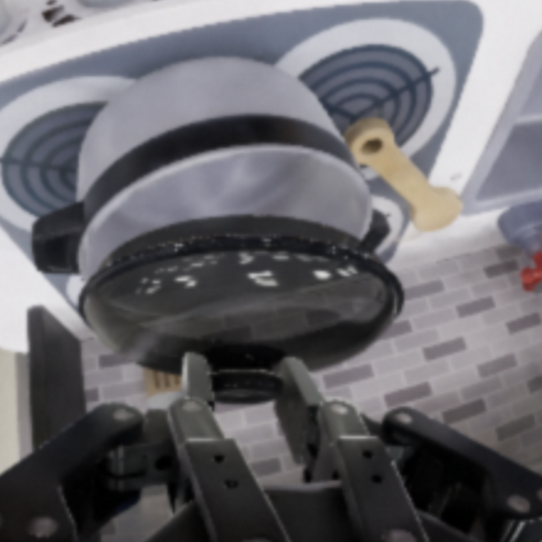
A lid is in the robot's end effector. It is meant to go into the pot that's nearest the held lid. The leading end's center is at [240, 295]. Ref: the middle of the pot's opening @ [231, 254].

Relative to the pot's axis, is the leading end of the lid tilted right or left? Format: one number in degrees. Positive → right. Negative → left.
11
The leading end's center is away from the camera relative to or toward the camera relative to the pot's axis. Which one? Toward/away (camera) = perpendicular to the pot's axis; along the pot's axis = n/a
Toward
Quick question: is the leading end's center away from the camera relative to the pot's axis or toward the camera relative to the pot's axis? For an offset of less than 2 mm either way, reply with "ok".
Toward
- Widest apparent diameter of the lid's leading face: 290 px
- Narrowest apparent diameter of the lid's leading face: 127 px
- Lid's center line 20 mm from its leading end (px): [241, 345]
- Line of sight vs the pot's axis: 61°
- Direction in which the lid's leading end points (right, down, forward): [0.05, -0.90, 0.44]
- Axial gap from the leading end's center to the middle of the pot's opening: 21.9 mm
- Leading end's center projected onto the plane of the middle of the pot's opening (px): [228, 246]
